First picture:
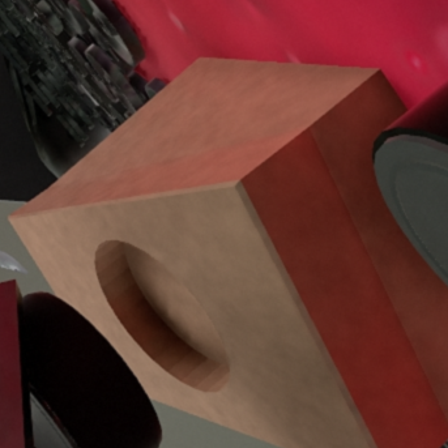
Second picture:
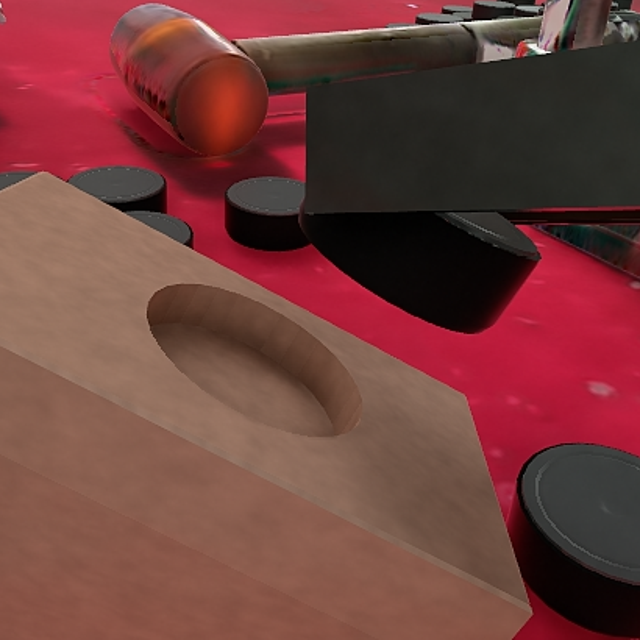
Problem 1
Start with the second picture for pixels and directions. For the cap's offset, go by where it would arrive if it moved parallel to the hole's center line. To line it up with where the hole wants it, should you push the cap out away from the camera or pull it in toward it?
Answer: Pull in
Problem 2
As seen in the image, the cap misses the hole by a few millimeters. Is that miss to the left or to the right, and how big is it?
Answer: To the right, 10.9 mm
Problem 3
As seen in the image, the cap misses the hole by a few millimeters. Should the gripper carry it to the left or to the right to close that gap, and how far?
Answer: To the left, 10.9 mm
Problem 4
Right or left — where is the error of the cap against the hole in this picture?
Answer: Right
